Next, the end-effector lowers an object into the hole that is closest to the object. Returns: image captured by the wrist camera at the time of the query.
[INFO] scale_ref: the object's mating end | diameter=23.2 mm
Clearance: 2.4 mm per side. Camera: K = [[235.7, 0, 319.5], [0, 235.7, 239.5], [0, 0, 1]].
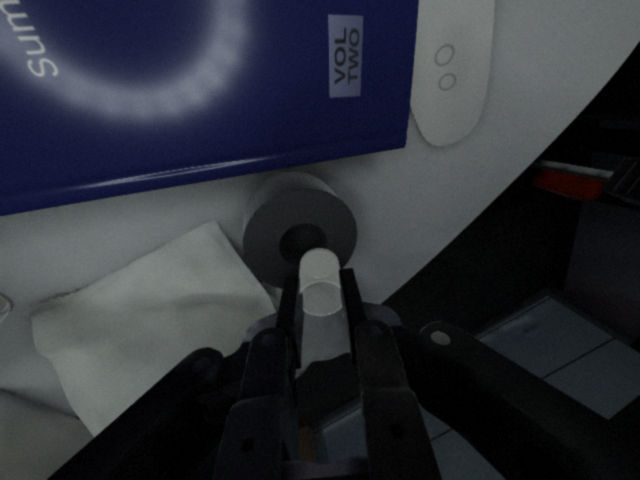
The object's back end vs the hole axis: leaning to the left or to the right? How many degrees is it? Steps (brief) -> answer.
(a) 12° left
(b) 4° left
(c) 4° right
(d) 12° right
Leading end at (319, 263)
20 mm back along its center line: (320, 286)
If it were straight, that would be at (329, 285)
The difference has a component of 8.2 px to the left
At about 1.94 px/mm, that's 8.2 / 1.94 = 4.2 mm
Its back end leans asin(4.2 / 20) = 12° that way, so its leading end points to the right
=> a

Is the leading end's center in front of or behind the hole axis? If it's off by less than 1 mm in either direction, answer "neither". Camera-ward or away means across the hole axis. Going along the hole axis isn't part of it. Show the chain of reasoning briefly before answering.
Leading end at (319, 263), hole at (303, 245)
Gap along the axis ≈ 5.4 mm
Pushed straight in, it lands at (317, 258)
Its miss has a component of 17.5 px away from the viewer
Scale that way ≈ 1.39 px/mm
Offset = 17.5 / 1.39 = 12.6 mm
=> behind

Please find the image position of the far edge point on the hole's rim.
(311, 263)

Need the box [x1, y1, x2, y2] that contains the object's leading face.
[300, 247, 338, 278]

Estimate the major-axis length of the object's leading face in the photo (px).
38

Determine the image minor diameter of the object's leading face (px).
31

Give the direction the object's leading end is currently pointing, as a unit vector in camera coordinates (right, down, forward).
[-0.04, -0.51, 0.86]

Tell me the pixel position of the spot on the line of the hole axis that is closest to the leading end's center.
(305, 250)
